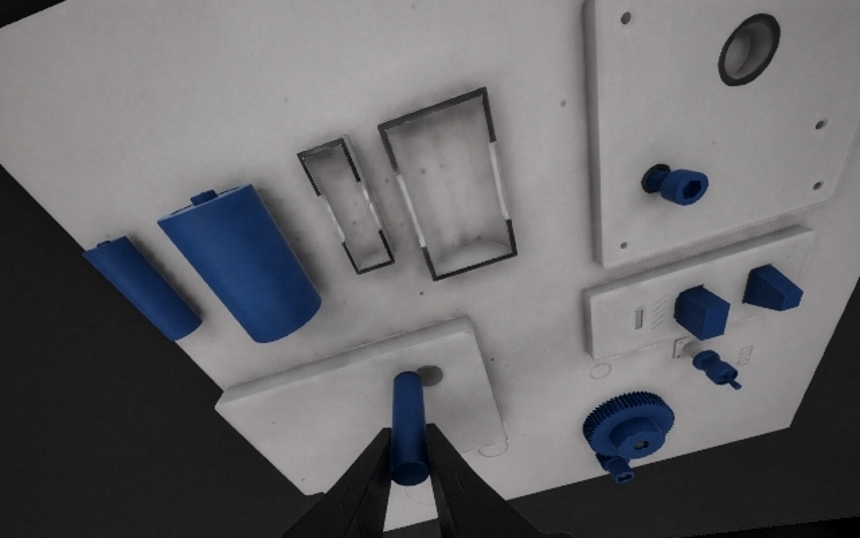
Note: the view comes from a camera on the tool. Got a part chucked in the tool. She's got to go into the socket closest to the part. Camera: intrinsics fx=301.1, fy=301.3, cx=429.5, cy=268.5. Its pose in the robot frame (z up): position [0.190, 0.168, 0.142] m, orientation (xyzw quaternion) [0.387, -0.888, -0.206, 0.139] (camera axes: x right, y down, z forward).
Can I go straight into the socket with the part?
Not yet. Tilt the part's tail end 4.3 degrees away from the camera, pivoting on its leading end. Move the part 11.7 mm right and 0.6 mm away from the camera. Then push it straight in.

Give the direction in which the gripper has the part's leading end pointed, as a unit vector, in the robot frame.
[-0.05, 0.05, -1.00]

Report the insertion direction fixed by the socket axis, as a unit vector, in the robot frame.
[0.00, 0.00, -1.00]

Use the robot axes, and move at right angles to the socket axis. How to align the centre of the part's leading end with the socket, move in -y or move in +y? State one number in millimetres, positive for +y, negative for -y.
-8.6
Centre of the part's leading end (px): [407, 381]
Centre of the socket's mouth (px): [428, 376]
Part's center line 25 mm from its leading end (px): [408, 420]
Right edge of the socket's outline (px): [443, 375]
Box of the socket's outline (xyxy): [413, 365, 443, 386]
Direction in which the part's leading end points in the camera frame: [-0.09, -0.41, 0.91]
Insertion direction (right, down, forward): [-0.09, -0.47, 0.88]
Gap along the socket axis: 3.0 mm
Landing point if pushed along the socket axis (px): [407, 377]
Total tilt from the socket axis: 4.3 degrees
